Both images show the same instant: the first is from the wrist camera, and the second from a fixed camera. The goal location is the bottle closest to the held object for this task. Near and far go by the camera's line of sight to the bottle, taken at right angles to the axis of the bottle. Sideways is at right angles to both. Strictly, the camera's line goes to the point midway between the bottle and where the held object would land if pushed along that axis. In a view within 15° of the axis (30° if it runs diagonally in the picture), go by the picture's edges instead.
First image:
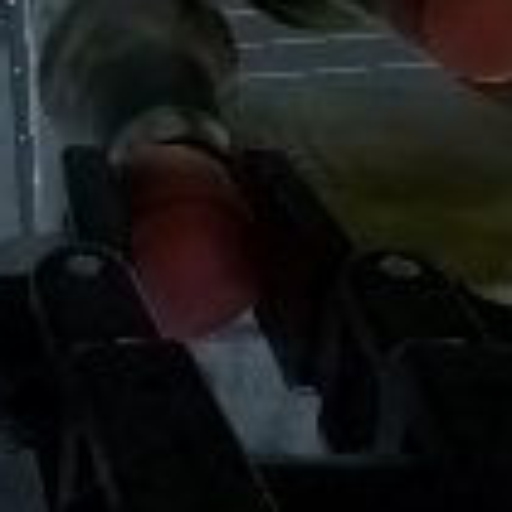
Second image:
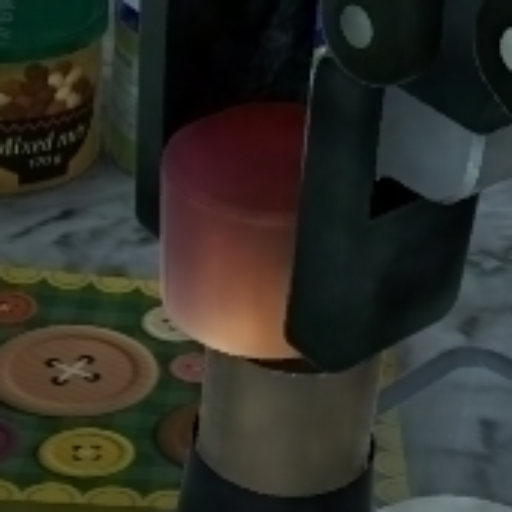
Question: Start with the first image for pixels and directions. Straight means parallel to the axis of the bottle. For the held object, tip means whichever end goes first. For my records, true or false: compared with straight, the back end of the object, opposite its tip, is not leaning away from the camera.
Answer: False
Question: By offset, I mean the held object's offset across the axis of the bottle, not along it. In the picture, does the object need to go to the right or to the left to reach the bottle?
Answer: It needs to go to the right.
